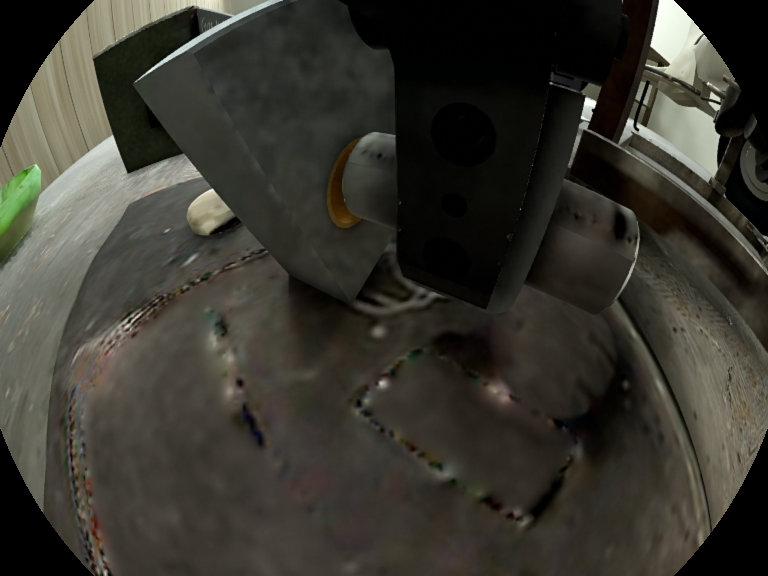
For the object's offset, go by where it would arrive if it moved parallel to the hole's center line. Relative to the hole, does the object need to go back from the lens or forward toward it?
Back from the lens, 5.0 mm.

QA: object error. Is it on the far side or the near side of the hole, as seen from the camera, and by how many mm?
Near side, 5.0 mm

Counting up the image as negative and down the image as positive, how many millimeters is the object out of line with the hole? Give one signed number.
-2.9 mm

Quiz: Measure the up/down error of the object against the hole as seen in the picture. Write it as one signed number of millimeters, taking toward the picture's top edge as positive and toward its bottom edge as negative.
+2.9 mm

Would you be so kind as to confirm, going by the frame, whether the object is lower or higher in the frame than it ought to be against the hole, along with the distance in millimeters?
Higher, 2.9 mm
